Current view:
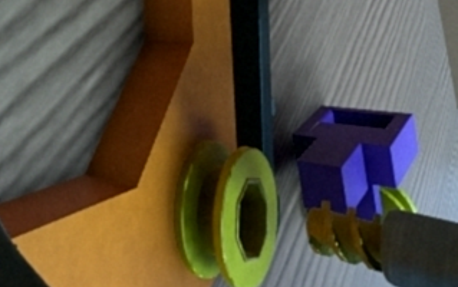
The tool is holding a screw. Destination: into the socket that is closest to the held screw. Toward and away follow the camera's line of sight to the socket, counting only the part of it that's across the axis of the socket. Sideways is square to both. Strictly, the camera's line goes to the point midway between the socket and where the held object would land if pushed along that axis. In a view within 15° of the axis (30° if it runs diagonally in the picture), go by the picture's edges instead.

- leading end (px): (311, 224)
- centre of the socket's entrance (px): (253, 218)
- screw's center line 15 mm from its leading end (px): (391, 246)
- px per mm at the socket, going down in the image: 4.2
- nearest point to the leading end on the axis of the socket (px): (307, 233)
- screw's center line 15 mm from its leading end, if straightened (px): (391, 244)
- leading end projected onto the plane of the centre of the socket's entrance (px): (258, 211)

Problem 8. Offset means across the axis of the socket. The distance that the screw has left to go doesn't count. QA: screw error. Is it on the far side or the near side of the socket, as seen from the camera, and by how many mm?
Far side, 2.5 mm

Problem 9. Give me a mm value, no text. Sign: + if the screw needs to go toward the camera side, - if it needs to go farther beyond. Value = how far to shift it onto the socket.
2.5

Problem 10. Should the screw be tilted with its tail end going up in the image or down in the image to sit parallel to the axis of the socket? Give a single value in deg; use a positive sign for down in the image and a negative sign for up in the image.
-1.0
